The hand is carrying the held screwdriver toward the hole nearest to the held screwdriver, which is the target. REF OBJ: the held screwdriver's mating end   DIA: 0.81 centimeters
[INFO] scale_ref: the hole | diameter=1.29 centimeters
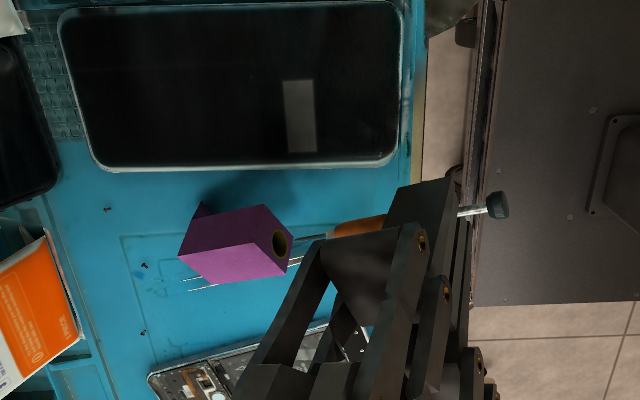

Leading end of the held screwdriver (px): [293, 240]
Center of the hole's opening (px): [279, 244]
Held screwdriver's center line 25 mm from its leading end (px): [337, 233]
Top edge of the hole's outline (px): [277, 231]
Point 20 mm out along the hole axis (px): [314, 237]
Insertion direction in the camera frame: [-0.88, 0.19, 0.44]
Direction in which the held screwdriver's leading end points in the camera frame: [-0.83, 0.19, 0.53]
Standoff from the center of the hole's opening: 8.3 mm
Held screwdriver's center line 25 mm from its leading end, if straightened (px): [339, 232]
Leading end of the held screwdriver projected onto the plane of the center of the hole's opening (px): [279, 243]
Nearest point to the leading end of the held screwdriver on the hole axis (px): [293, 241]
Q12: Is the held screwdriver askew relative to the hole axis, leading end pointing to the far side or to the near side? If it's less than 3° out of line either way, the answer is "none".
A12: Far side
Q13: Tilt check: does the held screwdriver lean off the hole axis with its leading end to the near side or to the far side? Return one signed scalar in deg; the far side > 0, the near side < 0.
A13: +6
